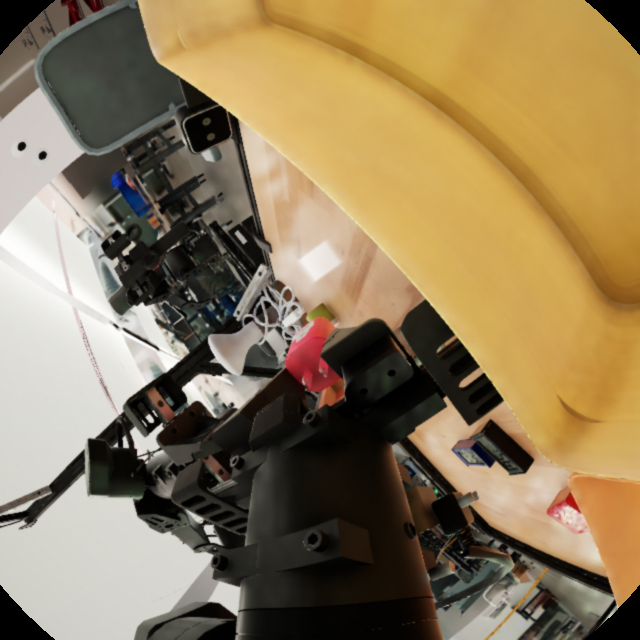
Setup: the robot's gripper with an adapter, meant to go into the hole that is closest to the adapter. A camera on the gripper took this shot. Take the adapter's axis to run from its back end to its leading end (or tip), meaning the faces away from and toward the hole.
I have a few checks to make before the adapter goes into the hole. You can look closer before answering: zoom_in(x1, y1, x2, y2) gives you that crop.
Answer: zoom_in(300, 320, 430, 450)
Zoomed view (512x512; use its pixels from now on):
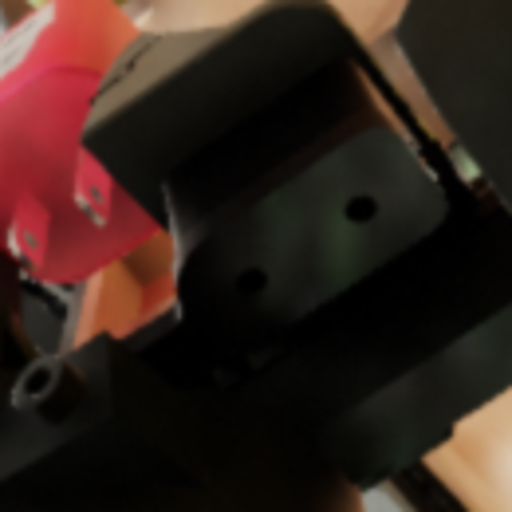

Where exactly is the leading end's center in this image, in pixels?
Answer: [132, 195]

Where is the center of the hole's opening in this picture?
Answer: [175, 244]

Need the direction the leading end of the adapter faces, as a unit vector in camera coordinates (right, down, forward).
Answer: [0.65, 0.73, 0.22]

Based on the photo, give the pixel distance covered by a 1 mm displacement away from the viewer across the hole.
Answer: 1.9

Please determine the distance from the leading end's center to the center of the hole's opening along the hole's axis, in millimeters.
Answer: 10.6

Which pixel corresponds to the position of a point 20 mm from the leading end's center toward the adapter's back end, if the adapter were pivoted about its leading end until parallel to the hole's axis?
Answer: [64, 108]

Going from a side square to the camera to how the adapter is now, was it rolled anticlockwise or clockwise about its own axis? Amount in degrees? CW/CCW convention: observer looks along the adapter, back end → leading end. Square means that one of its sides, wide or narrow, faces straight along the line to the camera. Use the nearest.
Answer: 20° clockwise

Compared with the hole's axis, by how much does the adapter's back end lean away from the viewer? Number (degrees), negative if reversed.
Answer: -6

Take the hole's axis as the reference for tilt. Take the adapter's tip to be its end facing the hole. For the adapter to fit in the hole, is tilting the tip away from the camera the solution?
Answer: No

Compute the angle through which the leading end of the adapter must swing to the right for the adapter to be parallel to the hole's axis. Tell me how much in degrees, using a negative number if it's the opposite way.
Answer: -4

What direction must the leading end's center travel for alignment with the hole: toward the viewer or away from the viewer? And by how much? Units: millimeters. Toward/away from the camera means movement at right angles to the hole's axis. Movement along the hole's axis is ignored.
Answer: 4.5 mm toward

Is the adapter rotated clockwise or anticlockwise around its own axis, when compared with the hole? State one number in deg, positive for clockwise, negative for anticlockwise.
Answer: 1
